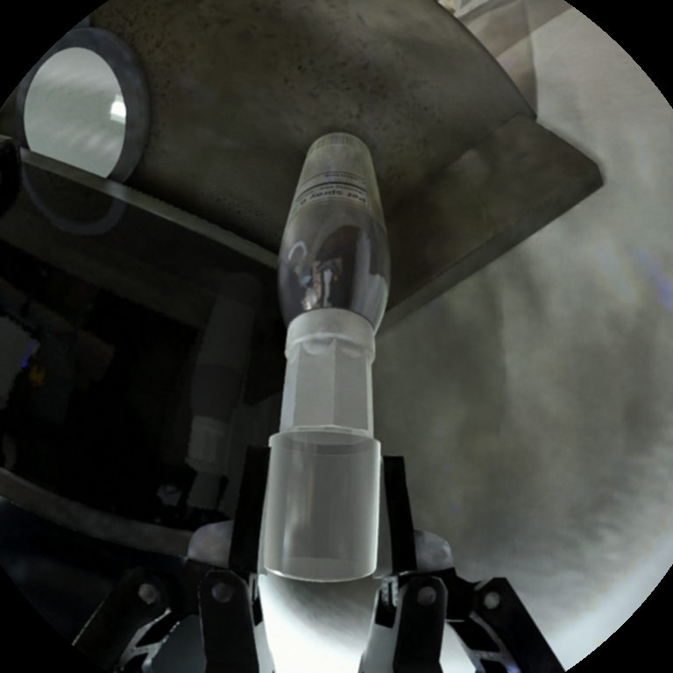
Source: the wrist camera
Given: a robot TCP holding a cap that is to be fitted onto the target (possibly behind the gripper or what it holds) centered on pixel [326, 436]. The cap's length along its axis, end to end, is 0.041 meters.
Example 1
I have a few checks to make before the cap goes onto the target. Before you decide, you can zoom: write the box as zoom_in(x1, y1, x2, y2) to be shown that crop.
zoom_in(210, 380, 470, 640)
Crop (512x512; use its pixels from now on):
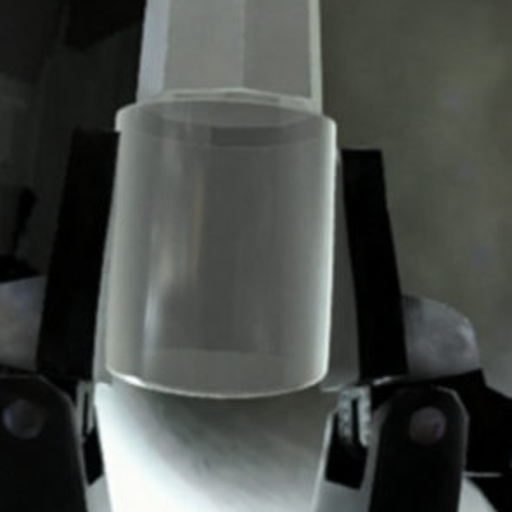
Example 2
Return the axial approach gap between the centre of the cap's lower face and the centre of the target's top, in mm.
2
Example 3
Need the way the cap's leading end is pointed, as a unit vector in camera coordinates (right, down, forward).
[0.03, -0.82, 0.58]
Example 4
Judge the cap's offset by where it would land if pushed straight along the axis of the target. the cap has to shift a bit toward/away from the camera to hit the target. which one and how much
toward, 3 mm
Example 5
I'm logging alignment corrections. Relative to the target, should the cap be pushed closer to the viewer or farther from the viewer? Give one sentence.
It should be pushed closer to the viewer.
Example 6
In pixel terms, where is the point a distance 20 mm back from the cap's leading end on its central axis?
[220, 247]
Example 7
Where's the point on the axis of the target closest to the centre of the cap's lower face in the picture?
[229, 124]
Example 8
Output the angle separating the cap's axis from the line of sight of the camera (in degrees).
77
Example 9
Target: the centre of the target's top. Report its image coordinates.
[229, 111]
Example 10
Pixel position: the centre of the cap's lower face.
[225, 128]
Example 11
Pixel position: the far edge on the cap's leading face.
[225, 147]
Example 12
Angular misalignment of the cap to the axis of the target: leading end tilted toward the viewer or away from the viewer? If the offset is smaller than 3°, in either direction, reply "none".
none
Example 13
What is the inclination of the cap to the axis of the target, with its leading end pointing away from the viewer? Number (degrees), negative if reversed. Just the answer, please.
2
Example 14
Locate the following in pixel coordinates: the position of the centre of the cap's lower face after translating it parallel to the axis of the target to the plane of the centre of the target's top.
[226, 114]
